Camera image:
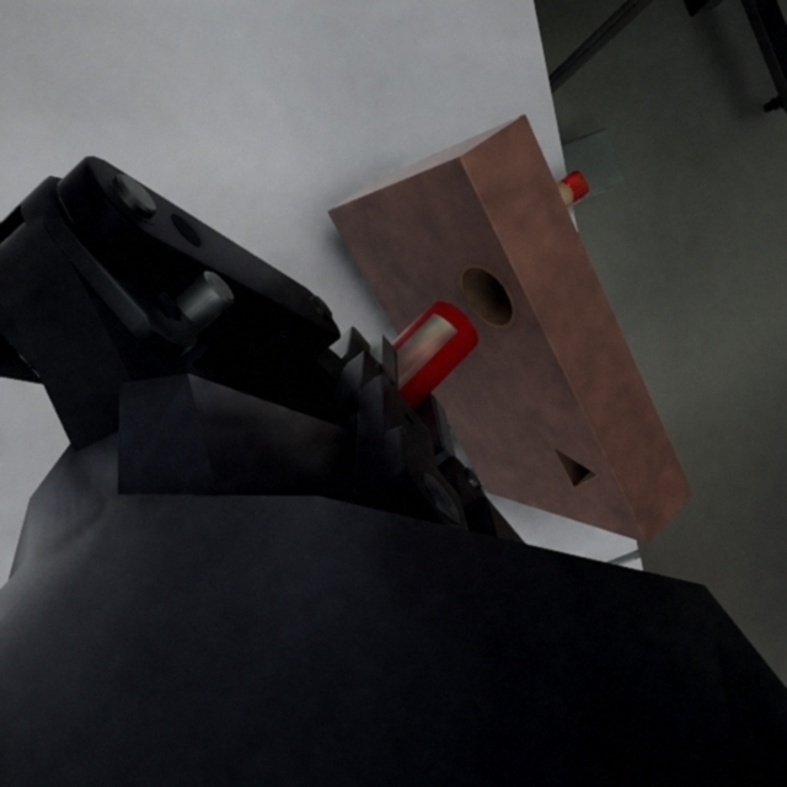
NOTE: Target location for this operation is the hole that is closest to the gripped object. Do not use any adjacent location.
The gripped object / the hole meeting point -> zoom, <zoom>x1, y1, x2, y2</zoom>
<zoom>390, 220, 570, 400</zoom>
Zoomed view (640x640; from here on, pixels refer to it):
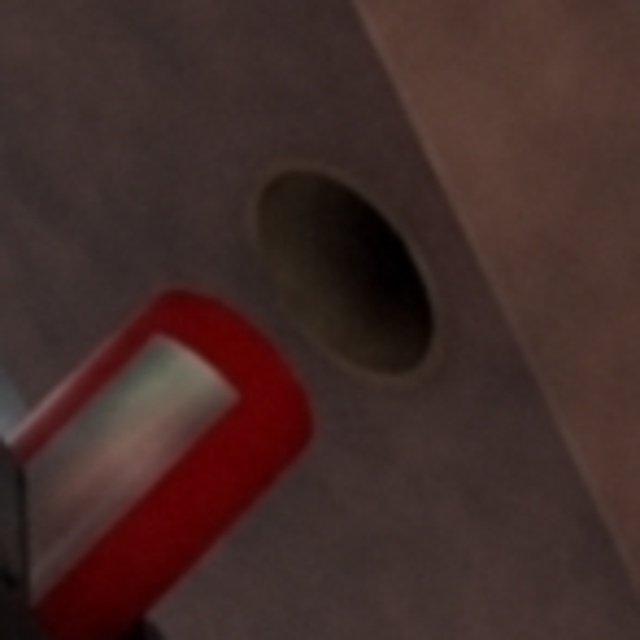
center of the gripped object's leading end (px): (230, 371)
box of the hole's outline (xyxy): [257, 170, 433, 374]
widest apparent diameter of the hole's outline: 237 px
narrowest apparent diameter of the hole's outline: 129 px
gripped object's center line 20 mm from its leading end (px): (55, 548)
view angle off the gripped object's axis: 63°
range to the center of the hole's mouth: 18.7 cm
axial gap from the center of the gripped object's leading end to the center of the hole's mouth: 11.6 mm
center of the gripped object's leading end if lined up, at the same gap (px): (237, 357)
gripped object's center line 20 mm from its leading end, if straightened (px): (37, 523)
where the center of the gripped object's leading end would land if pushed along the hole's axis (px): (335, 289)
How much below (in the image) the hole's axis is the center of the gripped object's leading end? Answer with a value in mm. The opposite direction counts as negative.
0.5
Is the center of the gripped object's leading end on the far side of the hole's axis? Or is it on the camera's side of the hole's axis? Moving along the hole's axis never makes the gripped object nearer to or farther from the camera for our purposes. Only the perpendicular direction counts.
far side
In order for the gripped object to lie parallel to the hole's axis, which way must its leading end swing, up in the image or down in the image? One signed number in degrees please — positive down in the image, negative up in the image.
6
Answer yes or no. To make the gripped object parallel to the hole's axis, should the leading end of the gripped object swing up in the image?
no
